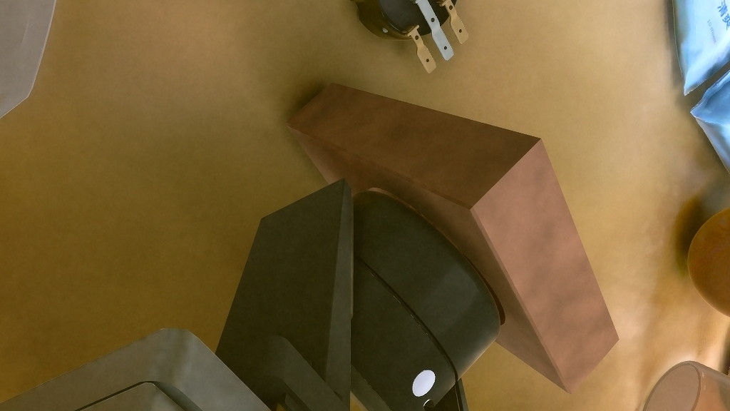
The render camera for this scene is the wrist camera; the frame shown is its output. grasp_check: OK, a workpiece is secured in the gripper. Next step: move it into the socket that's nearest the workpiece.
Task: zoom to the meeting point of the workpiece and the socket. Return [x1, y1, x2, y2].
[290, 120, 550, 380]
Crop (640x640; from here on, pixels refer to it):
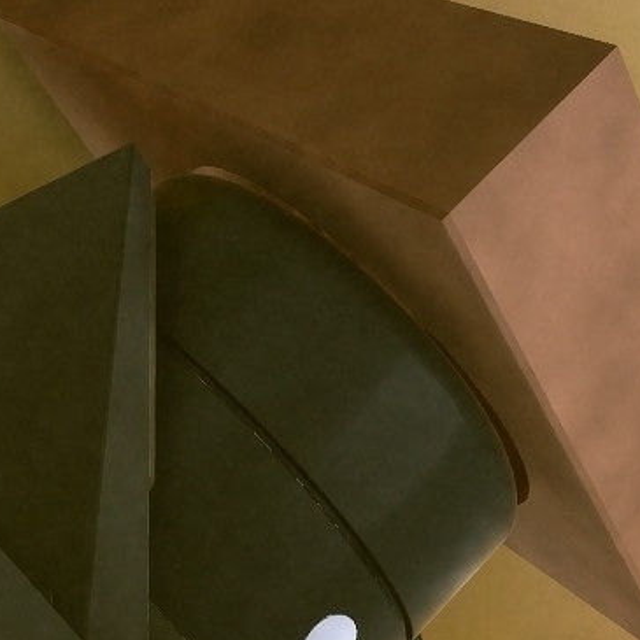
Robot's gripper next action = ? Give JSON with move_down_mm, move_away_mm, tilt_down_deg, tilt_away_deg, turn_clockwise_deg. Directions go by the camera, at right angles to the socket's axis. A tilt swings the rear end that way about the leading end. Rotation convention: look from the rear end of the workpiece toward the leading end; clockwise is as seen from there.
{"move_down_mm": 0.2, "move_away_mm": 10.2, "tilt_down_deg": 0, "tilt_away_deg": 3, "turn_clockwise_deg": 0}
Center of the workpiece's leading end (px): (340, 343)
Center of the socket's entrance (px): (348, 338)
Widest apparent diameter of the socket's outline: 466 px
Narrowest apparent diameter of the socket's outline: 109 px
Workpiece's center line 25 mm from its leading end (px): (185, 496)
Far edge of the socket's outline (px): (315, 370)
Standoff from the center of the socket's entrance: 3.6 mm
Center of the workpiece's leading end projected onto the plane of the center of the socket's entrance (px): (361, 322)
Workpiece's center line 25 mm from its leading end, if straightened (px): (185, 498)
